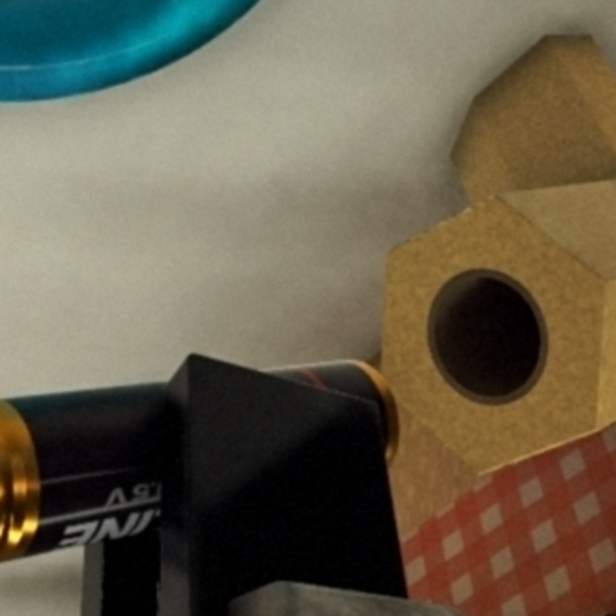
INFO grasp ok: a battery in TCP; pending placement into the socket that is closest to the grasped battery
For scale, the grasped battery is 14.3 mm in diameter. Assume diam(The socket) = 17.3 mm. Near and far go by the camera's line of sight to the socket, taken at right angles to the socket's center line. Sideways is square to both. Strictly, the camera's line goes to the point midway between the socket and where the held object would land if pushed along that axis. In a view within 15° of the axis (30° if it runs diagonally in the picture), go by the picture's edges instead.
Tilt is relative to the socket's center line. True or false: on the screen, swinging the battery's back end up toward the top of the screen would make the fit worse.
True

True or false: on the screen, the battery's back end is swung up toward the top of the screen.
True

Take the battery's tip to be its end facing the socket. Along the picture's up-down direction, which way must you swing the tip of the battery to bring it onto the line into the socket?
Upward

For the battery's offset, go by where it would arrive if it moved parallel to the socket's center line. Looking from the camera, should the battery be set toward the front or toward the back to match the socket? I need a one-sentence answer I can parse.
It should be set toward the back.

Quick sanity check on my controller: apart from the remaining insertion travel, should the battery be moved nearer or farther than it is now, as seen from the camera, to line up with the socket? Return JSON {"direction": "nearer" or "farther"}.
{"direction": "farther"}

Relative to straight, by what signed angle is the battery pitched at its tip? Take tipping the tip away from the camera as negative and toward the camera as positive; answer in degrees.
+11°

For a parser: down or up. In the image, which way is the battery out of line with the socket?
down

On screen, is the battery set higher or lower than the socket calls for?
lower

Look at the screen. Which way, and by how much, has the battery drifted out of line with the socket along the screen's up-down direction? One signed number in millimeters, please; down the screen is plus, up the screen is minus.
+4.6 mm
